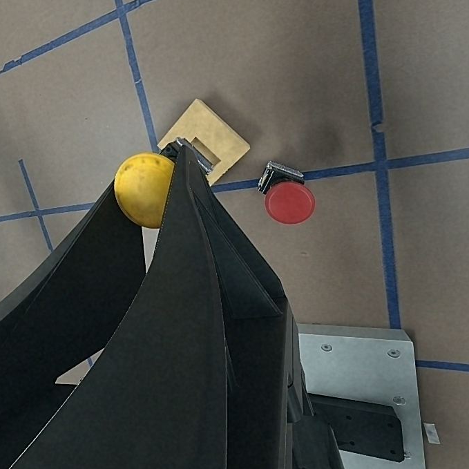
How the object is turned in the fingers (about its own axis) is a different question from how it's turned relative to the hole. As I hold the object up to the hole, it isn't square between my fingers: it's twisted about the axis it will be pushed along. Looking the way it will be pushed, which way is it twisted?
Counterclockwise
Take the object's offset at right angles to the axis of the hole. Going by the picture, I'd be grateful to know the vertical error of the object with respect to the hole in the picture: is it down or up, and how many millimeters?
Up, 9.6 mm
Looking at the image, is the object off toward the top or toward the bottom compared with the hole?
It's off toward the top of the image.
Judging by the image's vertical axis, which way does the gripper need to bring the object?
Down
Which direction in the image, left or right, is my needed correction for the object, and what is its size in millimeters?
Left, 4.3 mm
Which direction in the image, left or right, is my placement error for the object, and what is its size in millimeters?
Right, 4.3 mm
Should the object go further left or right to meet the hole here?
left
